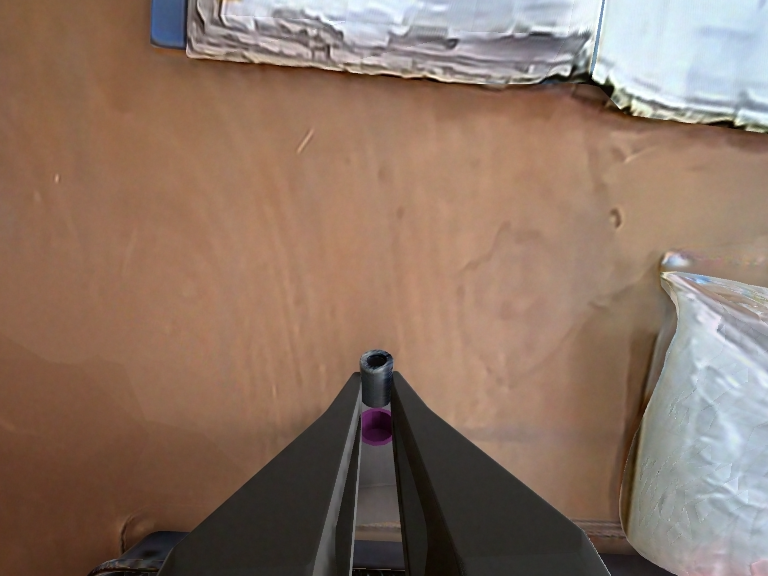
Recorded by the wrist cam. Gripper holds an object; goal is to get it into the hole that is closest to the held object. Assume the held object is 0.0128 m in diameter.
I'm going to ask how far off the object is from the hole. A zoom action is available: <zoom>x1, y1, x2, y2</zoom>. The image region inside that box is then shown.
<zoom>310, 290, 500, 480</zoom>
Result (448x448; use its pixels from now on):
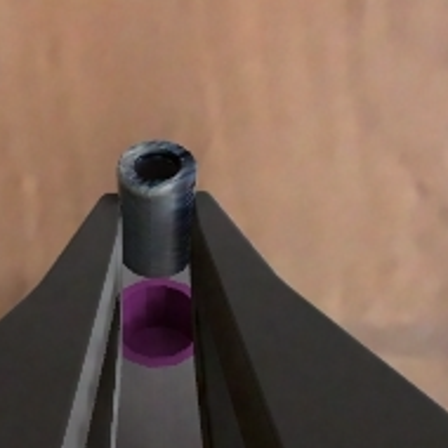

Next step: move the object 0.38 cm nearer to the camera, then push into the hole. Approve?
Not yet. That move goes the wrong way. Tilt the object's back end 3° further from the camera, pivoting on its leading end. Shift the object 0.38 cm further from the camera. Then guide it straight in.

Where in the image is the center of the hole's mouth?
(158, 319)

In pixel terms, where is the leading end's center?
(156, 250)

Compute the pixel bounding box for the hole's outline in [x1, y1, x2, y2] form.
[114, 285, 201, 357]

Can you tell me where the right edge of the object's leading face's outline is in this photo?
(194, 250)

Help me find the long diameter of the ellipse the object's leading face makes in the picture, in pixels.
76 px

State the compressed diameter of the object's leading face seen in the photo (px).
58 px

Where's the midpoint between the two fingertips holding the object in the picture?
(156, 221)

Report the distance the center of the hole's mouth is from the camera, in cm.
13.8 cm

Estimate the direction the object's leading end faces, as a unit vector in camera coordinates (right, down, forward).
[-0.02, 0.90, 0.44]

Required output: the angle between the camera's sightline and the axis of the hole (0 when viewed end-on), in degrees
41°

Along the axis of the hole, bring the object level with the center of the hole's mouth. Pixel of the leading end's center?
(156, 337)

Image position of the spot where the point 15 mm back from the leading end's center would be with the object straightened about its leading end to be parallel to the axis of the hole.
(156, 177)
